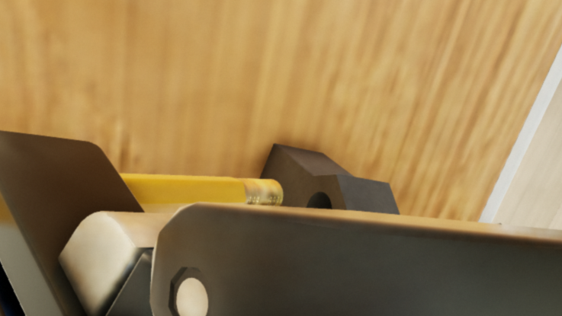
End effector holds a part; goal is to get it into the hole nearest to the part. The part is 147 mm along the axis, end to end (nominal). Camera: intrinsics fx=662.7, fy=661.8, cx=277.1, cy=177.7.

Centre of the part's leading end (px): (271, 195)
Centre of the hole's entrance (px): (318, 213)
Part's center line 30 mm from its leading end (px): (176, 195)
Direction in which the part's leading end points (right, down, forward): [0.60, 0.02, 0.80]
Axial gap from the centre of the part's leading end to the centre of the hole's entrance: 17 mm
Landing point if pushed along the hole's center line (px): (327, 203)

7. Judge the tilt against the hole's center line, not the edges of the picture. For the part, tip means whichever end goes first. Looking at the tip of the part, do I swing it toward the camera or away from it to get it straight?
Toward

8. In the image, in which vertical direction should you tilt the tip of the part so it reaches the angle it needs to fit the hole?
Down

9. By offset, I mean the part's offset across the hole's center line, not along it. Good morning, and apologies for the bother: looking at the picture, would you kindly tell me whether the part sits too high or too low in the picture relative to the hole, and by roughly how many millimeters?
Too high, by 3 mm

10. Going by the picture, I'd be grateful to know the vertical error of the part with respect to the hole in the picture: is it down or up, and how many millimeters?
Up, 3 mm

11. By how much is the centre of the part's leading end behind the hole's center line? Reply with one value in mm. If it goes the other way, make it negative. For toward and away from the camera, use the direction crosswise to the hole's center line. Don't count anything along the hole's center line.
-3

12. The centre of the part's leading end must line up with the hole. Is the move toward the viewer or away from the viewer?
Away
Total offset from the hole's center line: 4 mm
